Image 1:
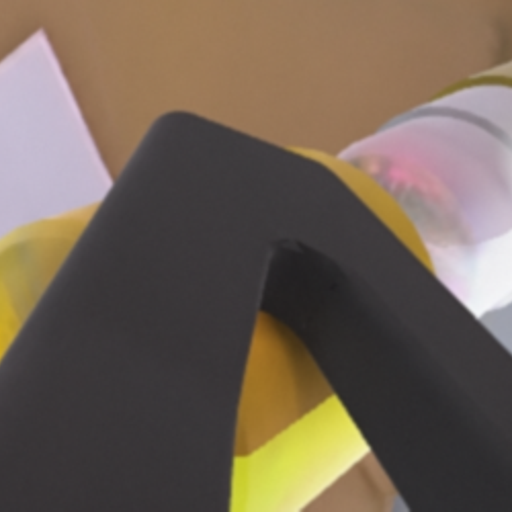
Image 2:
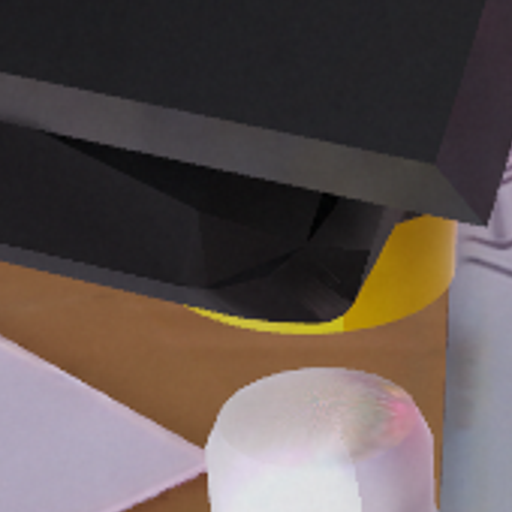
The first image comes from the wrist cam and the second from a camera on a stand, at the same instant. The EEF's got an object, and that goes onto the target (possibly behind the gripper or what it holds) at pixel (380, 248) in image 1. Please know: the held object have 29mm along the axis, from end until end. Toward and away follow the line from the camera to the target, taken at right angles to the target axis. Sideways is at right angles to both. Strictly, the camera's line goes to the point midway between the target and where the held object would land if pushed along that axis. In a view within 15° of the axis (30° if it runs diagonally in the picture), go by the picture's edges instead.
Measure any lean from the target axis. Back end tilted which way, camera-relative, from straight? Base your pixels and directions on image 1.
Toward the camera.
